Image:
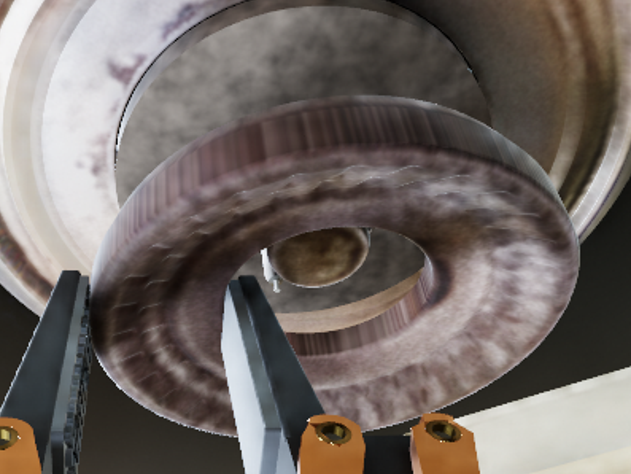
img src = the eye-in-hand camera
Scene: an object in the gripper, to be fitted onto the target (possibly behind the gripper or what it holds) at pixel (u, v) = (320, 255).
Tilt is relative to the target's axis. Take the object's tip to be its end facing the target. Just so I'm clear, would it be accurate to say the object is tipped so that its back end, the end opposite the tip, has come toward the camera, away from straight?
No
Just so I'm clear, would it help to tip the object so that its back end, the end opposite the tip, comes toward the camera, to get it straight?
Yes
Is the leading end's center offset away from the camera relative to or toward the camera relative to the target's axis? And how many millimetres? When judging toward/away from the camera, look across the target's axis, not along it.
Away, 2 mm
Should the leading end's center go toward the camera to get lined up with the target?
Yes
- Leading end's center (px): x=324, y=274
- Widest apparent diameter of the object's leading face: 446 px
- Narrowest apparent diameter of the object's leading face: 283 px
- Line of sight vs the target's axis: 45°
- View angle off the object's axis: 52°
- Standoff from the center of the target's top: 5 mm
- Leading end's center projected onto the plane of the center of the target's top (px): x=321, y=261
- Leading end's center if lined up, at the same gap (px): x=322, y=268
